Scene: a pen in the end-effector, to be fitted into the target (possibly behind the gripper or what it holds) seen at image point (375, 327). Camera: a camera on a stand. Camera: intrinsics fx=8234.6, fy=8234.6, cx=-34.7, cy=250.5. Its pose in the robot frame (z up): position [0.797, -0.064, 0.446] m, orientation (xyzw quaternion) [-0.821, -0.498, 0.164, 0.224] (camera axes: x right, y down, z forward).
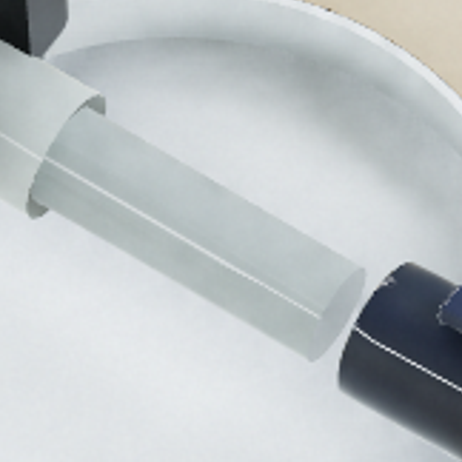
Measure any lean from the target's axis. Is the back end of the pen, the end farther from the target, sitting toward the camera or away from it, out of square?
Toward the camera
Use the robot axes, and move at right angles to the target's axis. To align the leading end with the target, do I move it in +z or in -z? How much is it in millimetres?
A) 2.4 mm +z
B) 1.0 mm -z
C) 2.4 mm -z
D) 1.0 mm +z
B
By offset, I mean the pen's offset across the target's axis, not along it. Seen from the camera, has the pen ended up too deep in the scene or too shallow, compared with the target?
Too shallow
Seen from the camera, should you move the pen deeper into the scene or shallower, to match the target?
Deeper
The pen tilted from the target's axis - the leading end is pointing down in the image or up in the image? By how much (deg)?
1.6° down
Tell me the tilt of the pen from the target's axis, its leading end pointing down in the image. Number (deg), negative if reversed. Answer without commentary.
1.6
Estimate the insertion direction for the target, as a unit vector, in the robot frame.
[0.88, 0.48, 0.00]
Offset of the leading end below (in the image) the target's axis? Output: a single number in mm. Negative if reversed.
0.7
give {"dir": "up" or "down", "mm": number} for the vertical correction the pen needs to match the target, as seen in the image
{"dir": "up", "mm": 0.7}
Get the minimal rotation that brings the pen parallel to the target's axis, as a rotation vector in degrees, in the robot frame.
[2, -3, 0]
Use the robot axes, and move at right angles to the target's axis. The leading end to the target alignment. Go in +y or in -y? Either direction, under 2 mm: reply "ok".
ok
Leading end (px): (336, 315)
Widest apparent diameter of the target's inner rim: 125 px
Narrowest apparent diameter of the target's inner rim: 36 px
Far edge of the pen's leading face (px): (348, 321)
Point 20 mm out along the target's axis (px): (171, 215)
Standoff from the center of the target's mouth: 3.0 mm
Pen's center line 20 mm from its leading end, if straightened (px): (133, 203)
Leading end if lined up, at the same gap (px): (345, 310)
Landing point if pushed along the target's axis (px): (367, 331)
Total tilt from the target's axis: 3.4°
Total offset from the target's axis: 1.6 mm
